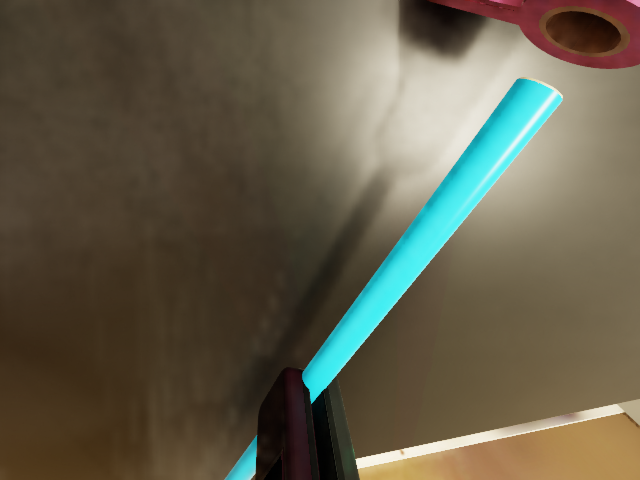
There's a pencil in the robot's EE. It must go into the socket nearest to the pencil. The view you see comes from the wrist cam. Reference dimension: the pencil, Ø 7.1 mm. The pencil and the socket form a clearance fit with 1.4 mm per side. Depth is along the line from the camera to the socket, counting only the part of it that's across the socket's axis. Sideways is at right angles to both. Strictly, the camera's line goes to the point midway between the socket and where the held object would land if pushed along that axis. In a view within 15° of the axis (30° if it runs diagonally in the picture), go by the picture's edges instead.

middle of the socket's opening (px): (580, 33)
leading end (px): (540, 88)
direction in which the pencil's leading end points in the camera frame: [0.45, -0.78, -0.43]
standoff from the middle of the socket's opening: 8.6 mm
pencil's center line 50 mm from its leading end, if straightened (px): (367, 320)
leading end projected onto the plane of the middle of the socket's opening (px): (585, 26)

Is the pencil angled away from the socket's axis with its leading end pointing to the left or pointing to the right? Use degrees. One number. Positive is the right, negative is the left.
1

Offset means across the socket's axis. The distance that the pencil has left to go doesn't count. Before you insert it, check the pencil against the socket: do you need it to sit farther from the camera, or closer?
Farther

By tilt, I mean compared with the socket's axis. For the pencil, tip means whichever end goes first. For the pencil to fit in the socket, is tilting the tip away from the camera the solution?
Yes
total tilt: 4°
